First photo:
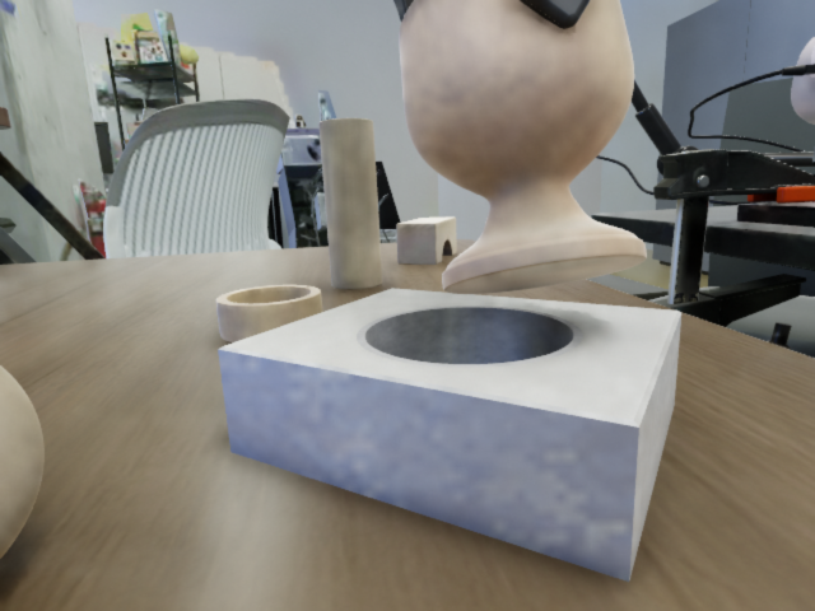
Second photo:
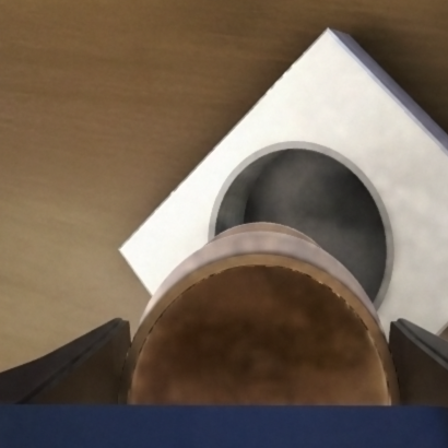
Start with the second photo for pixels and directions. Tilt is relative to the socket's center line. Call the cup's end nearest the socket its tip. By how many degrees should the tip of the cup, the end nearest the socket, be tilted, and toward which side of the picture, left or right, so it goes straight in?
19° to the right

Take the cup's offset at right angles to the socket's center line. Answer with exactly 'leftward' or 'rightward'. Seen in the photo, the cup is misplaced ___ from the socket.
leftward

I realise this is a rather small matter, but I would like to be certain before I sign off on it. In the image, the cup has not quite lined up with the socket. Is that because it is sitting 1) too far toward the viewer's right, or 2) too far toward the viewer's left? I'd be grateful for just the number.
2

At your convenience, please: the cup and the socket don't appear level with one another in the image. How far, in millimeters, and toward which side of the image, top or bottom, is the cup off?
Toward the bottom, 15 mm
